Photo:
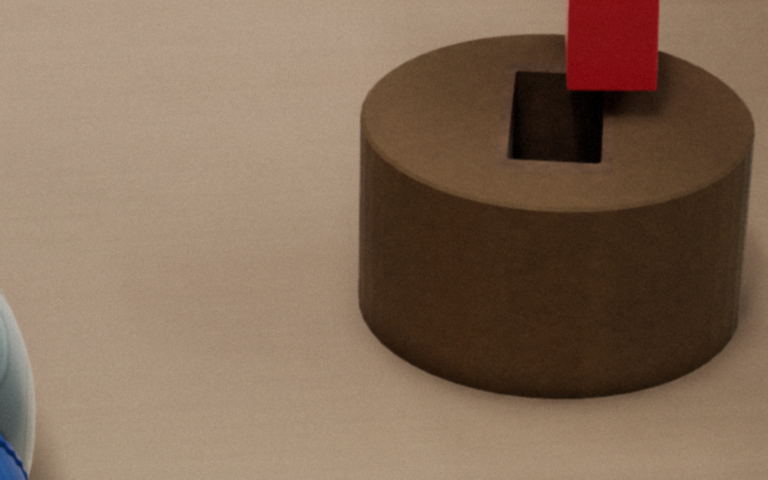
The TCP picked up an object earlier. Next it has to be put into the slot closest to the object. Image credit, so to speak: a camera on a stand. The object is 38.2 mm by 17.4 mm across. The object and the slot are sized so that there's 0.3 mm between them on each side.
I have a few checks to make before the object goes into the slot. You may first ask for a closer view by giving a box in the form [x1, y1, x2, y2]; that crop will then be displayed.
[428, 0, 768, 340]
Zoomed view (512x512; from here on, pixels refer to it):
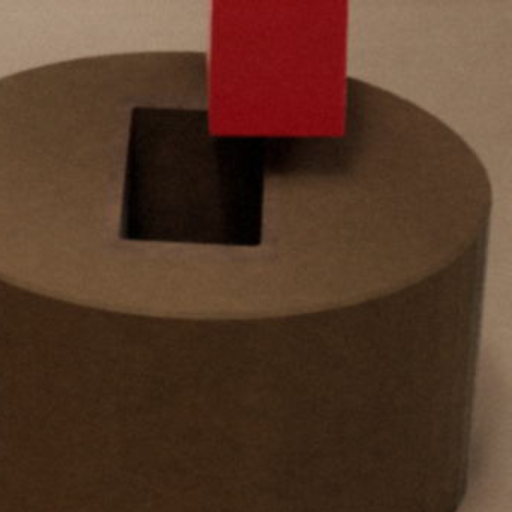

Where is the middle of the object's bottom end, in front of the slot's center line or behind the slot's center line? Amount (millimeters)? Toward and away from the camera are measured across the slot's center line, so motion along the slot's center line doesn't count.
behind, 17 mm

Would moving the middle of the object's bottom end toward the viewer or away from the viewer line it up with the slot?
toward

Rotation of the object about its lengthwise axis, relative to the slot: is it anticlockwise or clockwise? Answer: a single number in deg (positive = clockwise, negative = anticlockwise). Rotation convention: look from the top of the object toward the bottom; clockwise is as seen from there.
-2

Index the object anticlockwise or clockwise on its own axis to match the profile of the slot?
clockwise
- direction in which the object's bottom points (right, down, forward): [0.00, 0.93, 0.36]
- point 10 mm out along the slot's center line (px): (197, 105)

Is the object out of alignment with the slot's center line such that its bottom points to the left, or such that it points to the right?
right

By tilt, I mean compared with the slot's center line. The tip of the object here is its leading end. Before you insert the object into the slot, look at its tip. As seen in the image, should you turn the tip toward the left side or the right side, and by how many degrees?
The left side, 2 degrees
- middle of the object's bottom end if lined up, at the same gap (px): (196, 146)
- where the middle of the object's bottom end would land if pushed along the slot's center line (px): (271, 120)
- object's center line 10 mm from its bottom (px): (274, 19)
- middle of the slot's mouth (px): (194, 174)
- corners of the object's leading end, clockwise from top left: (205, 48), (333, 49), (344, 138), (209, 137)

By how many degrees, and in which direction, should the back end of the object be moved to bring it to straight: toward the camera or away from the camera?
8°, toward the camera
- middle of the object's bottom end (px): (273, 91)
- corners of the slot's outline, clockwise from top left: (132, 106), (267, 113), (260, 246), (118, 239)

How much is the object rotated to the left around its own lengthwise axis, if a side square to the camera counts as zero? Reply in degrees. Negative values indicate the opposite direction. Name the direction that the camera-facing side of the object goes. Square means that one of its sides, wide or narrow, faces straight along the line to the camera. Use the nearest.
-2
